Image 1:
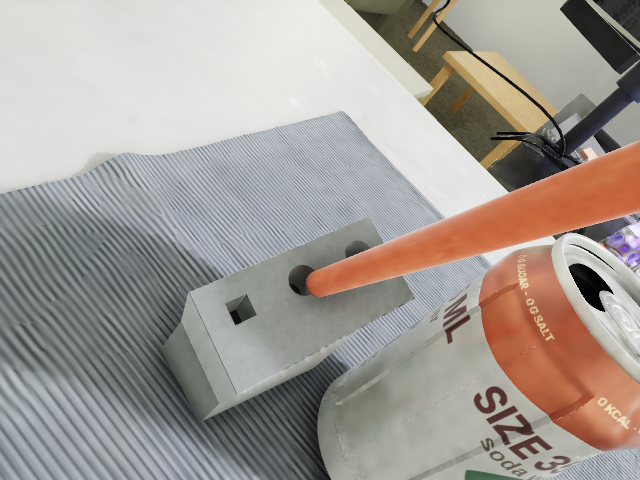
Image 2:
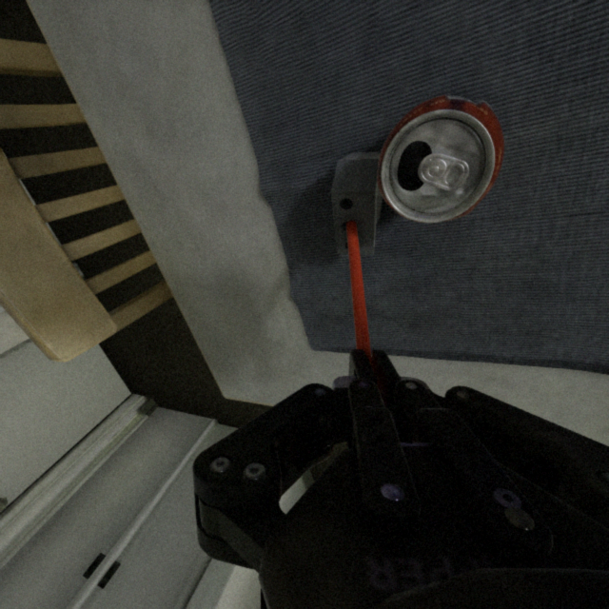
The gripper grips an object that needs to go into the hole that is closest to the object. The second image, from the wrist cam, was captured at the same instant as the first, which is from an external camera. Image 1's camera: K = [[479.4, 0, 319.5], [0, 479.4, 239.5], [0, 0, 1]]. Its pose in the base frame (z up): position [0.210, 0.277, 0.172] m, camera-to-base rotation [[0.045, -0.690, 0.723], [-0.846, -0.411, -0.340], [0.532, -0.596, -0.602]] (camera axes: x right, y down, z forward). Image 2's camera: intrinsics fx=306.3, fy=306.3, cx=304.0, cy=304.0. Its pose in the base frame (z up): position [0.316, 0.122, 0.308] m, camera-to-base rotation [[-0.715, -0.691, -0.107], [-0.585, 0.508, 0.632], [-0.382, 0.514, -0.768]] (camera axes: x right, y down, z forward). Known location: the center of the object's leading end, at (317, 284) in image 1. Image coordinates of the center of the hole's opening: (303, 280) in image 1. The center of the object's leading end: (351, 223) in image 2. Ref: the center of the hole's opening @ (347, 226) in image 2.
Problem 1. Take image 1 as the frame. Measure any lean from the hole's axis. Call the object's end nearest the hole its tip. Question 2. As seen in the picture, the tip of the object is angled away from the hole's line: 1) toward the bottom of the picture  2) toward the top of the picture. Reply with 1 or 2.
2
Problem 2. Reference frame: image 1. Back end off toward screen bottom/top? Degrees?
Toward screen bottom, 8°
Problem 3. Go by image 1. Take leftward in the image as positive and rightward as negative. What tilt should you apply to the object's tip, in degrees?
-5°
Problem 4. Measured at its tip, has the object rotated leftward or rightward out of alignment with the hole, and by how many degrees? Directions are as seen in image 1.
Leftward, 5°
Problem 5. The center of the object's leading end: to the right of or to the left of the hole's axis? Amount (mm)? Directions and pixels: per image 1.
4 mm right
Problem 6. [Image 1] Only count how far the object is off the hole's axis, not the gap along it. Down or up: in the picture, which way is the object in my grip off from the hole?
down
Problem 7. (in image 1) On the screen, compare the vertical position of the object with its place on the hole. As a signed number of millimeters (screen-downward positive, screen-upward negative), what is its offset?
+1 mm
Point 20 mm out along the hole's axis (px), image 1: (324, 259)
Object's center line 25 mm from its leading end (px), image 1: (353, 272)
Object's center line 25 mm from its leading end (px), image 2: (353, 246)
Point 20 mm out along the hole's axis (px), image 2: (344, 244)
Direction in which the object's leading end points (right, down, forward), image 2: [0.02, -0.82, 0.57]
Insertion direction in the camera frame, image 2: [0.18, -0.82, 0.54]
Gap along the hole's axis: 1 mm
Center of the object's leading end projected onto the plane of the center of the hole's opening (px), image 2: (351, 223)
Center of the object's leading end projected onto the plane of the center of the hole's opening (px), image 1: (316, 284)
